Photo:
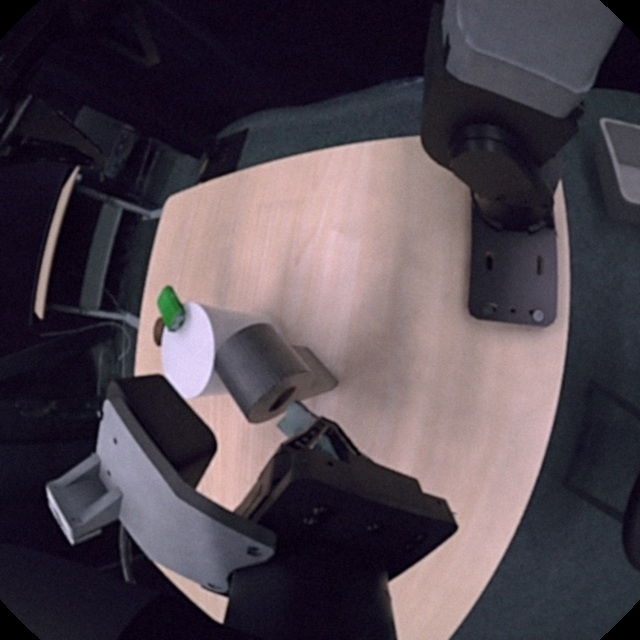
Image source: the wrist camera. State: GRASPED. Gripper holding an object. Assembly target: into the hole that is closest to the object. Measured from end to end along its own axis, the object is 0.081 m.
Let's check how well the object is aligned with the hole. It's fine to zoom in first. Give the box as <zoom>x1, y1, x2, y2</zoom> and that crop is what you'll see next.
<zoom>220, 390, 330, 500</zoom>
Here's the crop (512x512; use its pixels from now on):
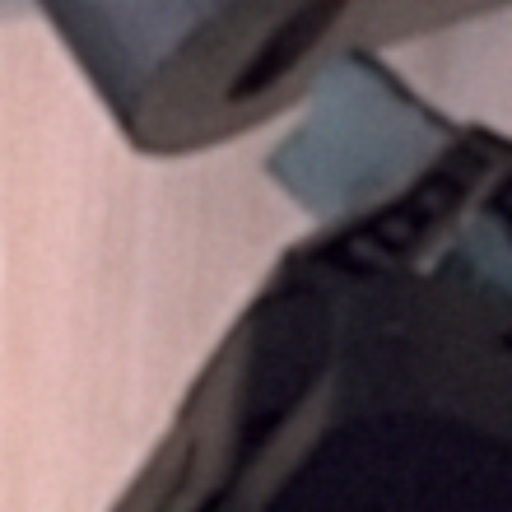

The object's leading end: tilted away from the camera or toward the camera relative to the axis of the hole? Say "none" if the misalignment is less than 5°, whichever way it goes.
none

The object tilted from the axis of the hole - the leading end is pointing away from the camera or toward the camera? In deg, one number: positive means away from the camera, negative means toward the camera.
1

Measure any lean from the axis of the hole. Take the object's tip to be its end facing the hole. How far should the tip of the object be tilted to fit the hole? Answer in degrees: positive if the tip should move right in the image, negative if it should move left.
+10°

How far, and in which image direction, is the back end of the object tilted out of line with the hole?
10° to the right

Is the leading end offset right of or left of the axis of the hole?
left

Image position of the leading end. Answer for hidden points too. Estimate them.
(311, 107)

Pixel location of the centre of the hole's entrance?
(289, 45)

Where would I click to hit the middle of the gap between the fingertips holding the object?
(443, 222)

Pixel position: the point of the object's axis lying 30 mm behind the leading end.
(466, 244)

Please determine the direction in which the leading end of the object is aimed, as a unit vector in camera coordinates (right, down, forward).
[-0.74, -0.54, 0.40]

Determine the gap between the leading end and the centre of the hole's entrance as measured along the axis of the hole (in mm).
9.7 mm

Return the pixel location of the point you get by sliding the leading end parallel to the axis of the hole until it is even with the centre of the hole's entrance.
(273, 57)

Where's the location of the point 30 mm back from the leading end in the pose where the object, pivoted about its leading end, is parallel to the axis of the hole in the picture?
(440, 269)
